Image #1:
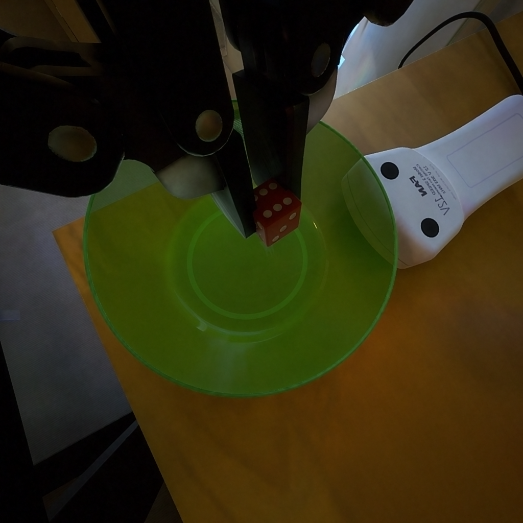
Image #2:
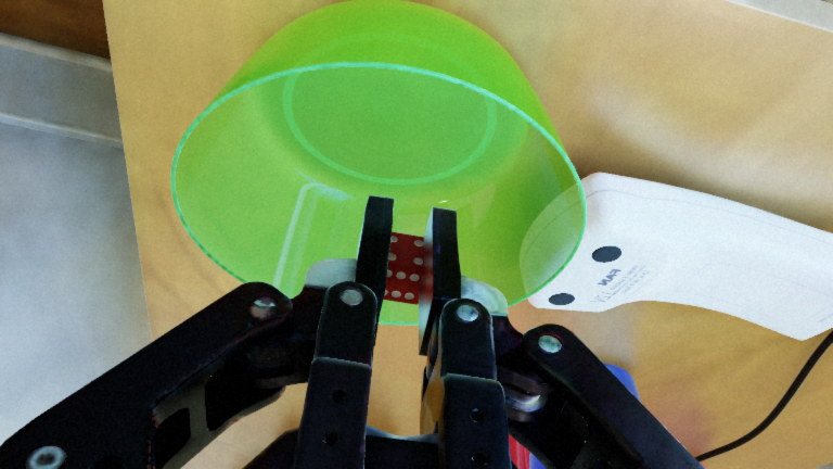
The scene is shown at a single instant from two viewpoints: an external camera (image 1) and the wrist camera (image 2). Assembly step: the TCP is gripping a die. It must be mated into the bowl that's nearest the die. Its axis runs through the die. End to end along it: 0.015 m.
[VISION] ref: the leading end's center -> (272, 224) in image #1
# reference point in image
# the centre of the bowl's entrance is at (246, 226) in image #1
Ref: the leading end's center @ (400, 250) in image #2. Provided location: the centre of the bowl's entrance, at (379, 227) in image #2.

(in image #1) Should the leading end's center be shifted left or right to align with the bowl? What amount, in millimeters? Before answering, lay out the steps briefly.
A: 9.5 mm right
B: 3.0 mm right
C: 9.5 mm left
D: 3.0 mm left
Leading end at (272, 224), bowl at (246, 226)
Gap along the axis ≈ 3.3 mm
Pushed straight in, it lands at (271, 227)
Its miss has a component of 24.4 px right
Scale that way ≈ 2.58 px/mm
Offset = 24.4 / 2.58 = 9.5 mm
So: C
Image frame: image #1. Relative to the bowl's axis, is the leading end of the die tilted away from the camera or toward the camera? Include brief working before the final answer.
If it were straight, the die would be seen about 22° from end-on
It's seen about 32° from end-on
Its tail end leans 32 - 22 = 10° away from the camera, so its leading end points toward the camera
So: toward
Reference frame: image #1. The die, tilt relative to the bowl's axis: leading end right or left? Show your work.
Leading end at (272, 224)
10 mm back along its center line: (270, 208)
If it were straight, that would be at (275, 213)
The difference has a component of 5.1 px left
At about 3.01 px/mm, that's 5.1 / 3.01 = 1.7 mm
Its tail end leans asin(1.7 / 10) = 10° that way, so its leading end points right
So: right
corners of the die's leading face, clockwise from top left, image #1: (245, 221), (276, 201), (299, 227), (267, 248)
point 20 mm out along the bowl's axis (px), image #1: (246, 202)
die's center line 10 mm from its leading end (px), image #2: (399, 274)
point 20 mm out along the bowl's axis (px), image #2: (372, 285)
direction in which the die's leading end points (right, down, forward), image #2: [0.02, -0.65, 0.76]
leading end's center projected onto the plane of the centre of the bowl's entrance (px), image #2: (401, 241)
